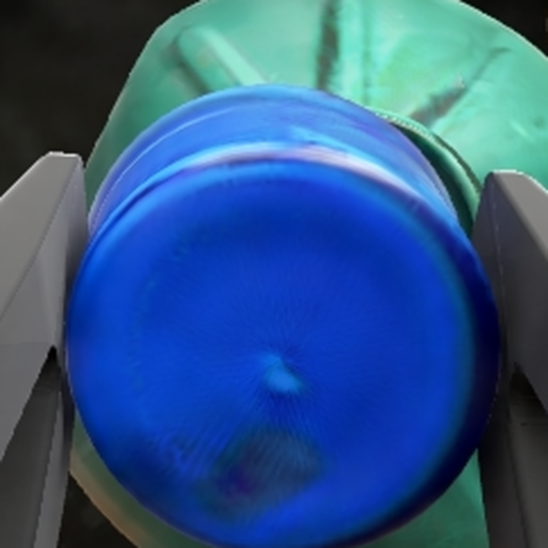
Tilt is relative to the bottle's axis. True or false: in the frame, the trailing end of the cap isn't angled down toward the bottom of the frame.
False
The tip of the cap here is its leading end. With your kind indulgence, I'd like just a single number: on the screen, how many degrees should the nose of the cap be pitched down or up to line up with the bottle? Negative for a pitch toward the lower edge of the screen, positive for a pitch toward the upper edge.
-23°
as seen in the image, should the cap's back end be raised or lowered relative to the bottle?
it should be raised.
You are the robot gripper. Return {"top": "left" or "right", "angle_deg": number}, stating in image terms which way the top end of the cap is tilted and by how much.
{"top": "right", "angle_deg": 2}
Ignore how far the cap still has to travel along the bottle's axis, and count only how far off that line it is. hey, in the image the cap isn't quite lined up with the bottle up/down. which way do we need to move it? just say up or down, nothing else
up
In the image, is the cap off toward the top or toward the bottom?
Bottom
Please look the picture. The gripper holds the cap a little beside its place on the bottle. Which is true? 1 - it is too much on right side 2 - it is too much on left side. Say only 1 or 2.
2
